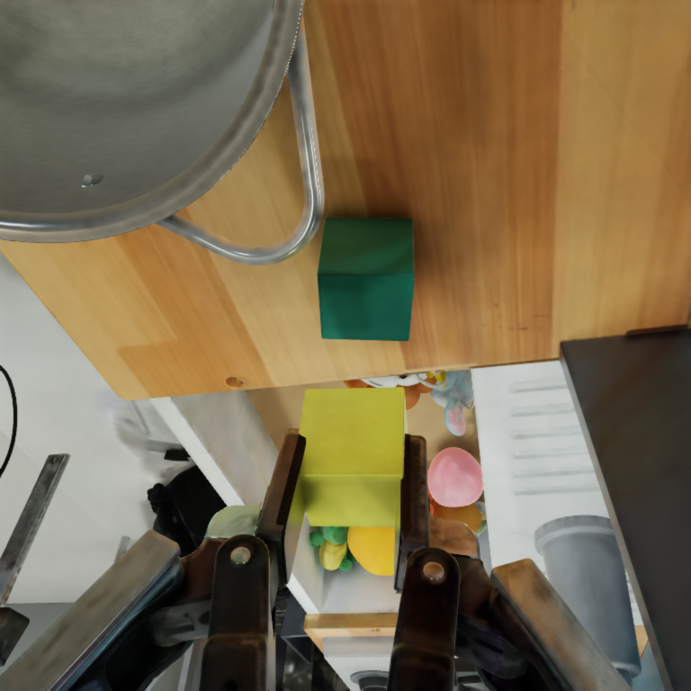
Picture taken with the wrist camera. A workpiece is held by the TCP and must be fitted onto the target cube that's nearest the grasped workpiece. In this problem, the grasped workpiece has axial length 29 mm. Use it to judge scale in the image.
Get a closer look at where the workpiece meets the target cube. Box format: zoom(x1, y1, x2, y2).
zoom(130, 170, 510, 550)
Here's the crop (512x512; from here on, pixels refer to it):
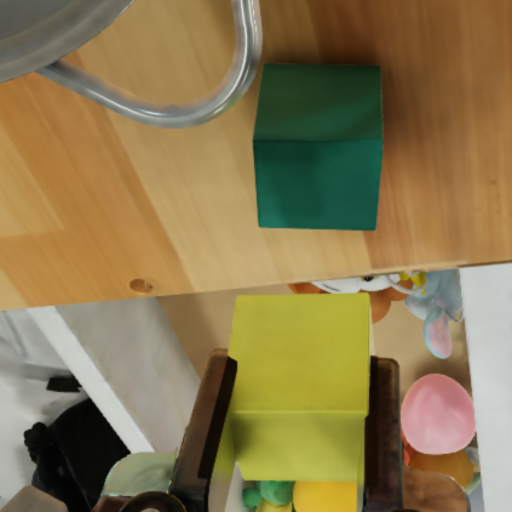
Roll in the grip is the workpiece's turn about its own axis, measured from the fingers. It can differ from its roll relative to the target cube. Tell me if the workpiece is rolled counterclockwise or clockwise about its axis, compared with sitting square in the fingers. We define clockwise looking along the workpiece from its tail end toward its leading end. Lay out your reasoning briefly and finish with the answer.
Across its leading end, its midline runs from [246, 333] to [373, 331]
Square in the fingers, that would run from [246, 328] to [373, 336]
So it's rolled about 7° counterclockwise
Final answer: Counterclockwise
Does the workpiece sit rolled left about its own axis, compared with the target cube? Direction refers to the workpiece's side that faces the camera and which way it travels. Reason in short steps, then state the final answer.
Across its leading end, its midline runs from [246, 333] to [373, 331]
Matched to the target cube, that would run from [246, 329] to [373, 335]
So it's rolled about 6° left
Final answer: Yes
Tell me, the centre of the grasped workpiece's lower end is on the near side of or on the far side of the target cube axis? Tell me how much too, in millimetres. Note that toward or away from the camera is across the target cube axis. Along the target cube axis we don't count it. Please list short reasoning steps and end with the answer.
Leading end at [309, 332], target cube at [317, 188]
Gap along the axis ≈ 28.6 mm
Pushed straight on, it lands at [313, 239]
Its miss has a component of 51.4 px to the far side
Scale that way ≈ 2.87 px/mm
Offset = 51.4 / 2.87 = 17.9 mm
Final answer: 17.9 mm to the far side
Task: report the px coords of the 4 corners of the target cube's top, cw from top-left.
[251, 138], [384, 141], [376, 232], [257, 229]
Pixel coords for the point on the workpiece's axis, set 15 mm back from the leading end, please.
[305, 389]
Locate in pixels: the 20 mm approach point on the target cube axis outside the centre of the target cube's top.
[314, 251]
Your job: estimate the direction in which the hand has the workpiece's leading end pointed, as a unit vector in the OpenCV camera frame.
[0.08, -0.73, 0.67]
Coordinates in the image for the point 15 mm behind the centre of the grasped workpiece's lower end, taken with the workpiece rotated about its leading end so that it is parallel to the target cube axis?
[306, 389]
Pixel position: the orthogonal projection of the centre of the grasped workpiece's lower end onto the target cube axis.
[312, 282]
